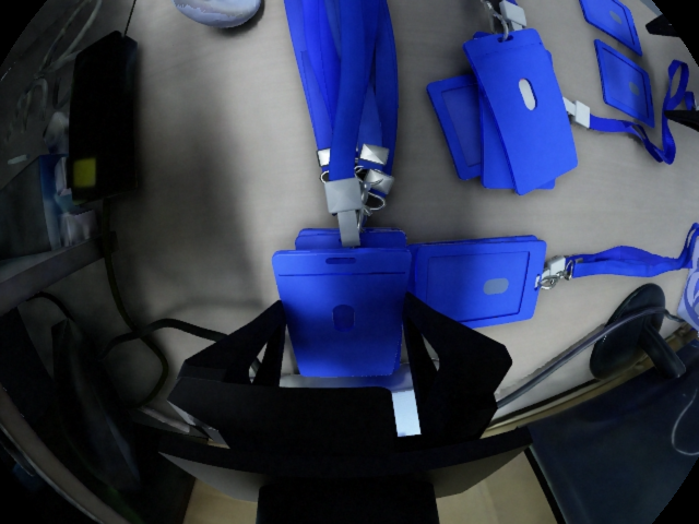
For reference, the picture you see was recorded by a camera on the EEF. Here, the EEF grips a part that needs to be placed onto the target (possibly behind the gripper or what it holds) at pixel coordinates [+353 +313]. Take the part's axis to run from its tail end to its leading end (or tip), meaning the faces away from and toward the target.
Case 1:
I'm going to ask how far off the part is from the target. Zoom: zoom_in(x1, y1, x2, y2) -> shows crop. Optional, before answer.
zoom_in(190, 110, 540, 460)
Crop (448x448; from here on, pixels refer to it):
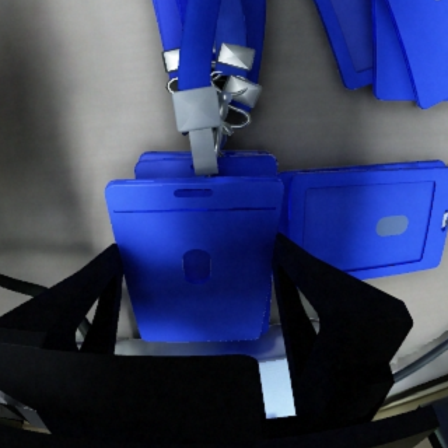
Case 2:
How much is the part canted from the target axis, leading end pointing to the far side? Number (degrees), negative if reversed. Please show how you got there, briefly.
If it were straight, the part would be seen about 32° from end-on
It's seen about 48° from end-on
Its tail end leans 48 - 32 = 16° to the far side, so its leading end points to the near side
Final answer: -16
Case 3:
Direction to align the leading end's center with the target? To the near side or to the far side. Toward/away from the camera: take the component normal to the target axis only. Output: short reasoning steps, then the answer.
Leading end at (197, 275), target at (209, 260)
Gap along the axis ≈ 19.0 mm
Pushed straight on, it lands at (197, 256)
Its miss has a component of 5.1 px to the near side
Scale that way ≈ 1.66 px/mm
Offset = 5.1 / 1.66 = 3.1 mm
Final answer: Far side
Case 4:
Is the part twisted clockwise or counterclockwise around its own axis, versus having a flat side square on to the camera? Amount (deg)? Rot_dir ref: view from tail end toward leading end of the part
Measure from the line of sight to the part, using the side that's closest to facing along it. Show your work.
Across its leading end, its midline runs from (126, 275) to (269, 272)
Square to the camera, that would run from (125, 273) to (269, 274)
So it's rolled about 2° counterclockwise
Final answer: 2° counterclockwise
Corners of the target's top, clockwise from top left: (132, 160), (277, 154), (269, 334), (154, 340)
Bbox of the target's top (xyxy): [132, 154, 277, 340]
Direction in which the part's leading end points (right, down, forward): [-0.01, -0.58, 0.82]
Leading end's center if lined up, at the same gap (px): (210, 279)
